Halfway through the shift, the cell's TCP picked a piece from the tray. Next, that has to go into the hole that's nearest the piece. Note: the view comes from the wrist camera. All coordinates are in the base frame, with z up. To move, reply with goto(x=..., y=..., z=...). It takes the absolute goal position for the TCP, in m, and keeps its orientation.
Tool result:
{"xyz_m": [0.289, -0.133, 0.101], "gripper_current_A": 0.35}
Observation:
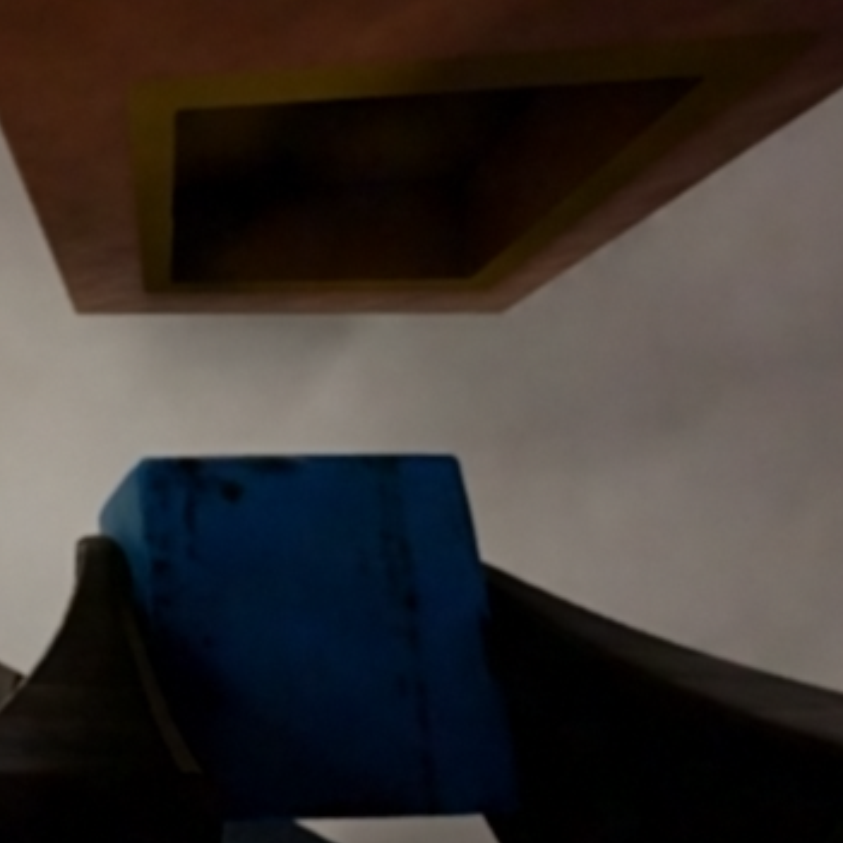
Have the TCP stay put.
goto(x=0.289, y=-0.133, z=0.101)
